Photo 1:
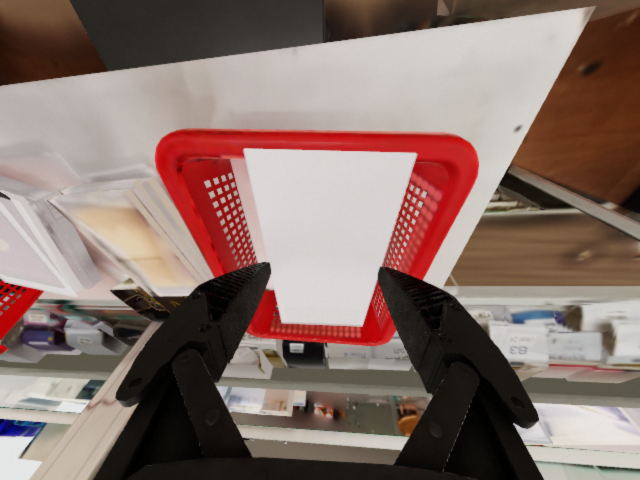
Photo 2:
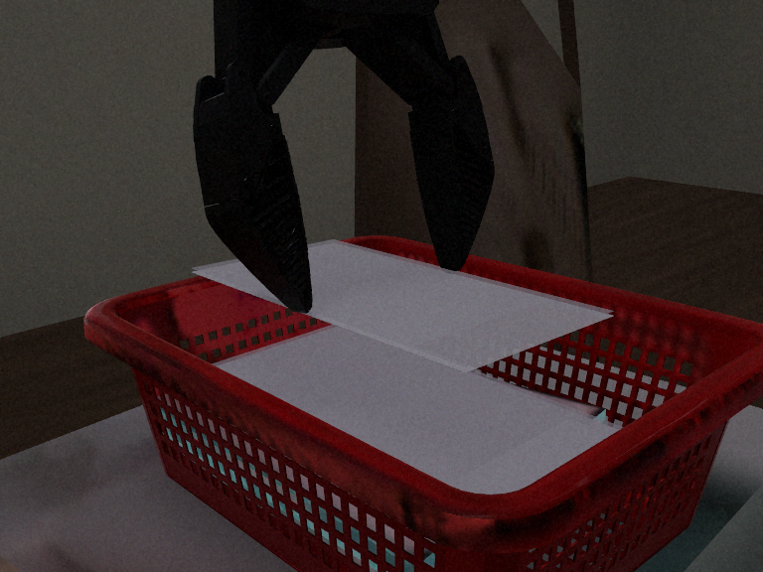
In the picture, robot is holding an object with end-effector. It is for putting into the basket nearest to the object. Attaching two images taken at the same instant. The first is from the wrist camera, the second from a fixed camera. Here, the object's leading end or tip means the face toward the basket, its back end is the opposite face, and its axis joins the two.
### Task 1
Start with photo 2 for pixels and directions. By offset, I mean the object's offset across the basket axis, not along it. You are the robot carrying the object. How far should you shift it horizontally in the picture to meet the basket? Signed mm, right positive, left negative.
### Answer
+12 mm
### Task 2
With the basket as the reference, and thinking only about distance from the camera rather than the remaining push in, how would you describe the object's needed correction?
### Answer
Closer to the camera
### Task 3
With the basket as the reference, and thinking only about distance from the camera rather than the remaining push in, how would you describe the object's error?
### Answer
Further from the camera than the target
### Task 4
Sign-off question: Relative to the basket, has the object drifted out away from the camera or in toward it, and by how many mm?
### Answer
Out away from the camera, 27 mm
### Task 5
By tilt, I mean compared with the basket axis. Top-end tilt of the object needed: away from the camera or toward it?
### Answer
The top end needs tilting 2° toward the camera.
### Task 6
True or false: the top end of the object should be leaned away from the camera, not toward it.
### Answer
False
